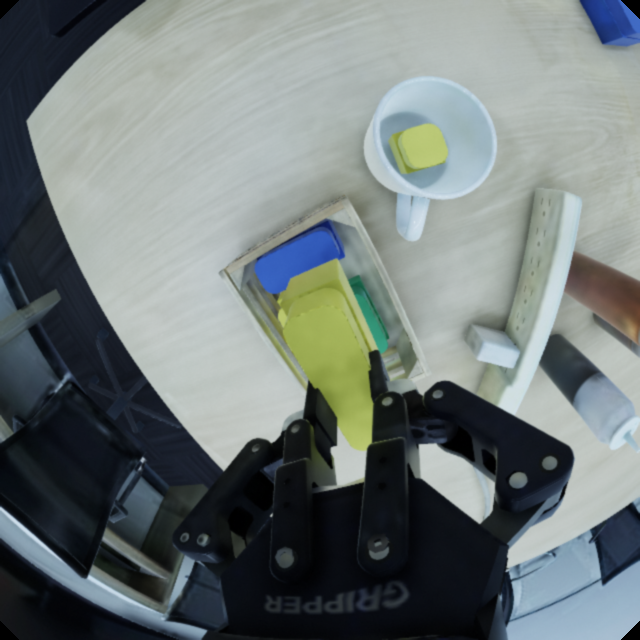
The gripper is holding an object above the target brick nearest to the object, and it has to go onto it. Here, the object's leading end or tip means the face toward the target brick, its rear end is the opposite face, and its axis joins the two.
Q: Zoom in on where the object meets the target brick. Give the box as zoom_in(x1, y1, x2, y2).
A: zoom_in(230, 210, 450, 430)
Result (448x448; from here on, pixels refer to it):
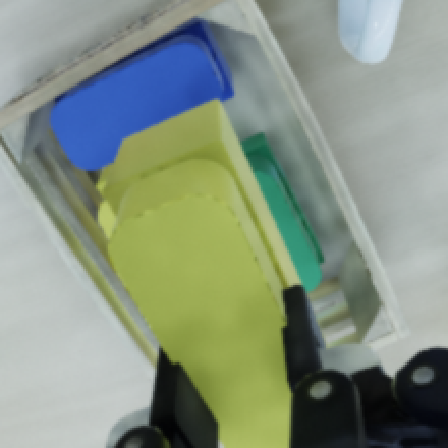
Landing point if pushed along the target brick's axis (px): (231, 190)
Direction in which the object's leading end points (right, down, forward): [0.04, -0.44, 0.90]
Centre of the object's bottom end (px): (234, 251)
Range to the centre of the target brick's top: 25.1 cm
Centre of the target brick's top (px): (268, 242)
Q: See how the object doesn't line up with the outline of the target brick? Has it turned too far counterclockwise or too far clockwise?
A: clockwise
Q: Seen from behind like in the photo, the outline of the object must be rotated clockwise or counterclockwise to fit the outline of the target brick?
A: counterclockwise
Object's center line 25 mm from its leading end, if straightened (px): (235, 292)
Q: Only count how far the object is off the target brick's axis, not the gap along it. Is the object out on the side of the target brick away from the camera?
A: No
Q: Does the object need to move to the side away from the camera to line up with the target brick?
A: Yes
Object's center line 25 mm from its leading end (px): (237, 294)
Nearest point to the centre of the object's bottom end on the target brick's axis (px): (278, 311)
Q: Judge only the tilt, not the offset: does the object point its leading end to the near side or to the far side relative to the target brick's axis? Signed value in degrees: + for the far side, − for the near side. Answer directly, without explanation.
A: -1
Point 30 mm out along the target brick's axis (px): (273, 279)
